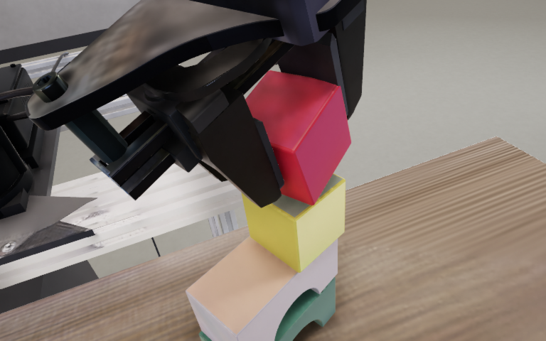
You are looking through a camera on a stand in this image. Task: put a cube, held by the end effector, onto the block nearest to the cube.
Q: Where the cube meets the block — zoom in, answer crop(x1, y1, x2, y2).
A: crop(150, 20, 410, 280)
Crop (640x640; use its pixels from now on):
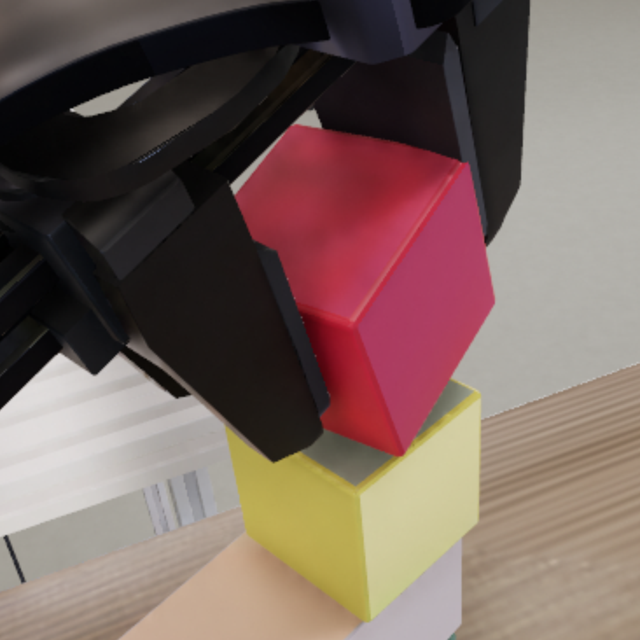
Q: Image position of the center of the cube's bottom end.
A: [370, 352]
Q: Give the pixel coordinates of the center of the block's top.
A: [349, 398]
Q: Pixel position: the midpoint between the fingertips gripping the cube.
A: [349, 309]
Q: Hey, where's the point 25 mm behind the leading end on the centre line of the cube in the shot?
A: [328, 238]
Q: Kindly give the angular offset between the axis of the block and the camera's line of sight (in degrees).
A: 51°
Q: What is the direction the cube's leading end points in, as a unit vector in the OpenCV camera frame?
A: [0.28, 0.59, 0.76]
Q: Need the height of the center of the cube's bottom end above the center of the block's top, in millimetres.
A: 6.8 mm
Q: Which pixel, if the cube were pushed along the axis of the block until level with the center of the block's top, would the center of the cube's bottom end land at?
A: [372, 386]
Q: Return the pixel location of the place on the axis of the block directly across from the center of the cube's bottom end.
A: [346, 364]
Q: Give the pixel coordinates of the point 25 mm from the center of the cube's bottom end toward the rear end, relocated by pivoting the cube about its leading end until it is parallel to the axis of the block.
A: [360, 206]
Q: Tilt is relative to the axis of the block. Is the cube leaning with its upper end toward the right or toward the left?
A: Its upper end is leaning toward the left.
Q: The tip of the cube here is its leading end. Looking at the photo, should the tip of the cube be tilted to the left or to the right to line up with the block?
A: To the left.
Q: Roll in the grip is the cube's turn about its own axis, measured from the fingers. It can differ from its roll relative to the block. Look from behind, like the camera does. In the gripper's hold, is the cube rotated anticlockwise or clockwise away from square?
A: It's rotated anticlockwise by 9 degrees.
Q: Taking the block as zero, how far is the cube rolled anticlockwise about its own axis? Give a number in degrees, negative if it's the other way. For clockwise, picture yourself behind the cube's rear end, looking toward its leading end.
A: 10
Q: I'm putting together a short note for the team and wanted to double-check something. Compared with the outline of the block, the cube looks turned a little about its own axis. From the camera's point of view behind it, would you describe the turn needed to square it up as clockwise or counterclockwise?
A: Clockwise
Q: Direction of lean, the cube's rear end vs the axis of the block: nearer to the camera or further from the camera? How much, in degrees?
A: Nearer, 14°
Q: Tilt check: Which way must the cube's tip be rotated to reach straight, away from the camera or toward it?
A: The tip must be rotated 14° toward the camera.
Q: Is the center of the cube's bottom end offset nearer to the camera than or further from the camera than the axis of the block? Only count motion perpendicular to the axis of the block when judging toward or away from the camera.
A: Further
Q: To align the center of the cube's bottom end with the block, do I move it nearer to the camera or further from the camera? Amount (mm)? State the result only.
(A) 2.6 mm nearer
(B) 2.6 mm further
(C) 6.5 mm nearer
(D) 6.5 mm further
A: A
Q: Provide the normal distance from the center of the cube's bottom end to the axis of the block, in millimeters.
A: 4.6 mm
